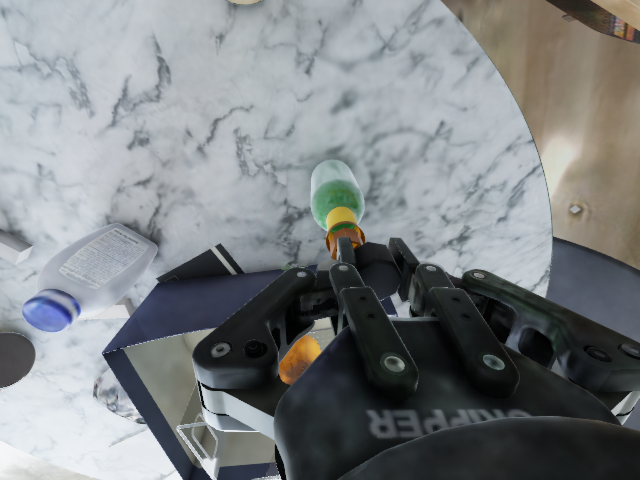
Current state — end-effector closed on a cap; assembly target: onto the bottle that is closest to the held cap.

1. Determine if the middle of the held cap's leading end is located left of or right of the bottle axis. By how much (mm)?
Right, 11.2 mm
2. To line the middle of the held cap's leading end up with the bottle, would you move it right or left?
Left
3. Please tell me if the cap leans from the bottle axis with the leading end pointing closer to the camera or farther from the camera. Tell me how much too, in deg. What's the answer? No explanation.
Farther, 0.9°
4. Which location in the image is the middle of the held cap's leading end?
(369, 260)
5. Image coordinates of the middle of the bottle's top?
(348, 255)
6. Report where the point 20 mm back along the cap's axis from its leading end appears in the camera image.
(376, 280)
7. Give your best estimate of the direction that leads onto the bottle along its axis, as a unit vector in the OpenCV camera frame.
[-0.02, -0.46, 0.89]
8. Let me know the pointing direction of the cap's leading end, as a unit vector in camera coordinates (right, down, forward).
[-0.02, -0.44, 0.90]
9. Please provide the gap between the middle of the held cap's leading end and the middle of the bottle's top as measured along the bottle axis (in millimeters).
12.2 mm
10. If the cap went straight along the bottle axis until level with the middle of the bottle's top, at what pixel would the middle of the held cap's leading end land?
(366, 250)
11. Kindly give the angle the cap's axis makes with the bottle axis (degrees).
0.9°
